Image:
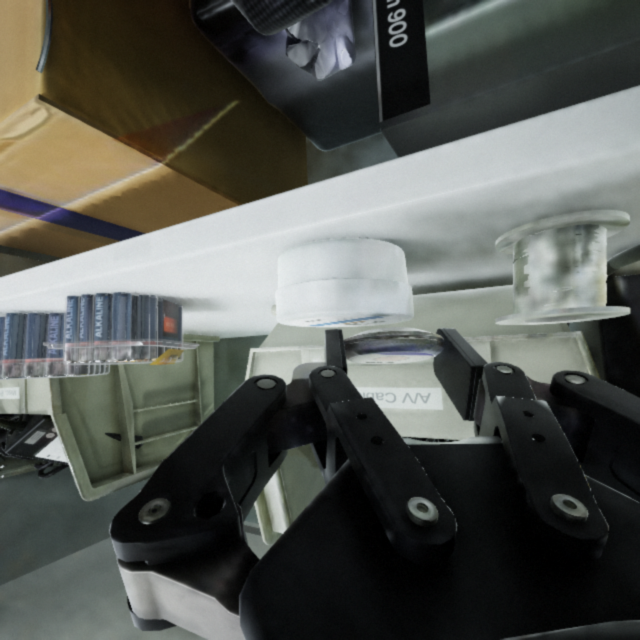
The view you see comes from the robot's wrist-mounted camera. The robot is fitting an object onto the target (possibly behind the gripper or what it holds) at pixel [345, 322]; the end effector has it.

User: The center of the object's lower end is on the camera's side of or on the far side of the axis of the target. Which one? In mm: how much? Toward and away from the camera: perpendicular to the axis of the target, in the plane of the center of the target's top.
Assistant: Unclear from this view: somewhere between 14 mm to the camera's side and 2 mm to the far side. I'd look again from closer, or from another side.
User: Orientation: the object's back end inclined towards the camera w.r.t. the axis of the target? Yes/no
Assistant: yes
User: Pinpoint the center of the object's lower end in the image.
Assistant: (389, 333)
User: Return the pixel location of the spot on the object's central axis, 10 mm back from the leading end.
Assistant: (390, 357)
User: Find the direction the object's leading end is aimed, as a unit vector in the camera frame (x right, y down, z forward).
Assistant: [-0.02, -0.97, 0.25]
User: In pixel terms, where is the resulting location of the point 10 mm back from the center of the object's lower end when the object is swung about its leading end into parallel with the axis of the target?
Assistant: (390, 357)
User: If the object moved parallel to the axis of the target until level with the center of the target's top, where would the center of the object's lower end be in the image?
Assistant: (388, 320)
